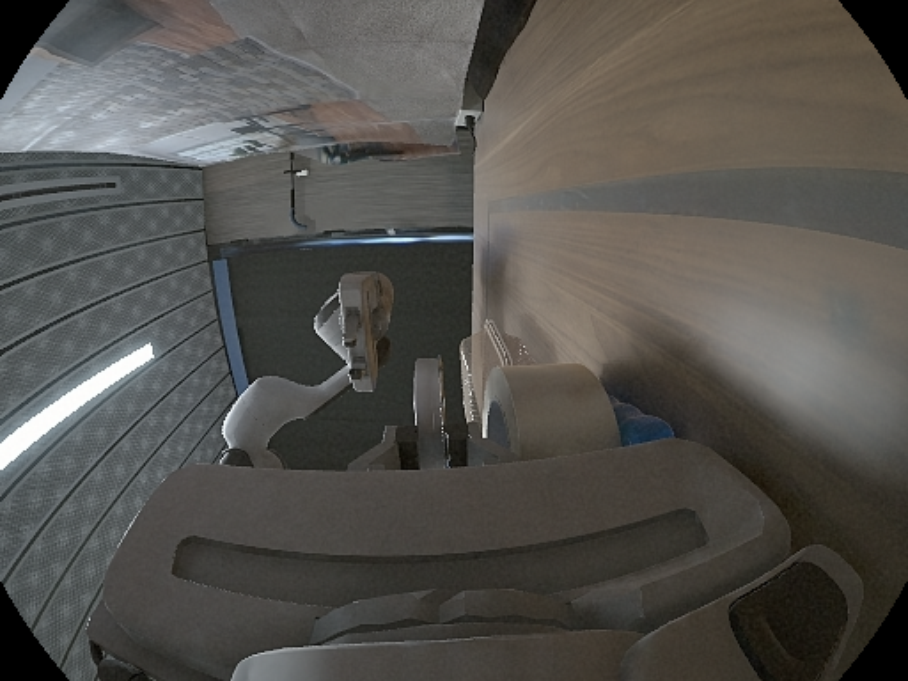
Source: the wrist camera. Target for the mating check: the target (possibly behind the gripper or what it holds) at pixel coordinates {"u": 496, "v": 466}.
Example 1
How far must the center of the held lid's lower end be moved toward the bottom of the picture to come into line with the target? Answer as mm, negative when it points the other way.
22.3
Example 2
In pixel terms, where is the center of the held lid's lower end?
[444, 430]
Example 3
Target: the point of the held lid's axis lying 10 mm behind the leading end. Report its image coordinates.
[427, 431]
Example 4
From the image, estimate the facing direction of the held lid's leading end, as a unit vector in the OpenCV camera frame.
[1.00, -0.04, 0.07]
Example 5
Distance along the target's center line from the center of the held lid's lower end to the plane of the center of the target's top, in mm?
28.9 mm
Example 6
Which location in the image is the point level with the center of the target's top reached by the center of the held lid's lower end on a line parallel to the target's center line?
[494, 428]
